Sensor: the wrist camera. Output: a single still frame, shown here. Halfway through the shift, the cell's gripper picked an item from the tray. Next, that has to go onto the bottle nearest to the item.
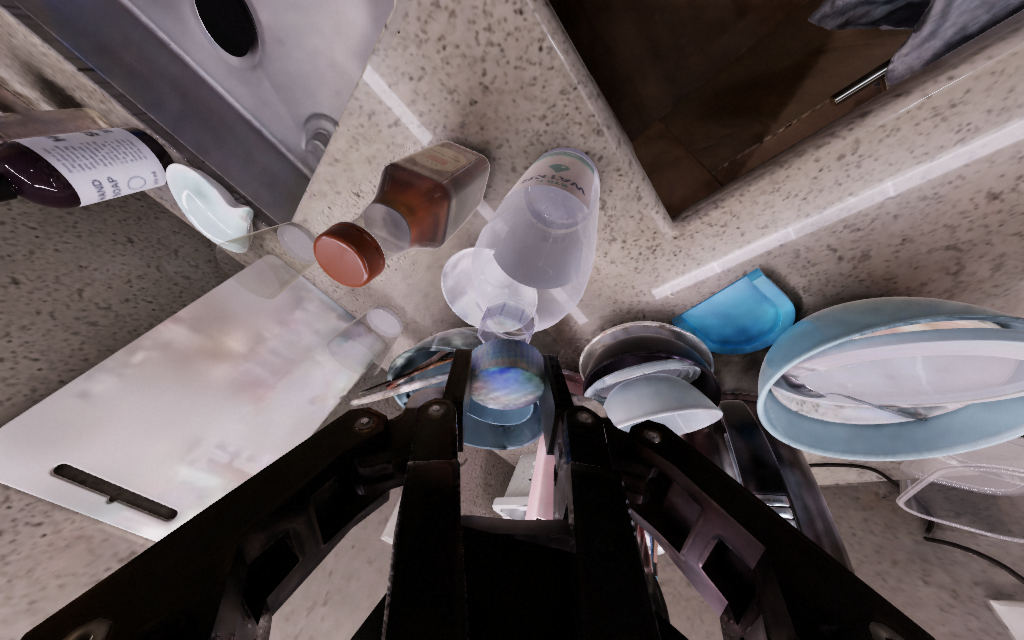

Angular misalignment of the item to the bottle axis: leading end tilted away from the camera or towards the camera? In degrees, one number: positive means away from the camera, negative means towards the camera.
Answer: 0
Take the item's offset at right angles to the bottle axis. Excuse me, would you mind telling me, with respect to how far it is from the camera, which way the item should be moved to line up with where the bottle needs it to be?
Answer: Farther from the camera
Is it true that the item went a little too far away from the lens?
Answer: No
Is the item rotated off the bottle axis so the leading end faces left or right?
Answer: Left
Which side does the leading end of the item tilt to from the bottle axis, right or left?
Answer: Left
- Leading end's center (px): (506, 363)
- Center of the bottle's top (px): (503, 336)
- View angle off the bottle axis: 46°
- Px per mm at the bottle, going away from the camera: 1.4
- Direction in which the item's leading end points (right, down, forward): [0.01, -0.69, 0.72]
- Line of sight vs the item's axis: 52°
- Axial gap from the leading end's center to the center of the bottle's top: 17.4 mm
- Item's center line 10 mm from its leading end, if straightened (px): (500, 380)
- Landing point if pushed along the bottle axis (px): (515, 336)
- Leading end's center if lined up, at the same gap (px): (493, 362)
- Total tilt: 14°
